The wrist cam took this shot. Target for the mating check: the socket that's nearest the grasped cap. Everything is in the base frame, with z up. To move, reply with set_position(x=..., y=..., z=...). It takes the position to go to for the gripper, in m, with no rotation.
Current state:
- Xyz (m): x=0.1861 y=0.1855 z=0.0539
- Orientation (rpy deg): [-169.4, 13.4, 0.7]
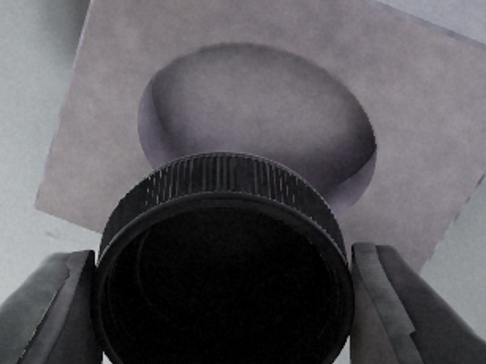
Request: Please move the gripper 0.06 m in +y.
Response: set_position(x=0.1861, y=0.2455, z=0.0539)
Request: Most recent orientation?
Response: [-169.4, 13.4, 0.7]
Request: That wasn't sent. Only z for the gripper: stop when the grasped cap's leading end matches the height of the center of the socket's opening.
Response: set_position(x=0.1861, y=0.1855, z=0.0352)
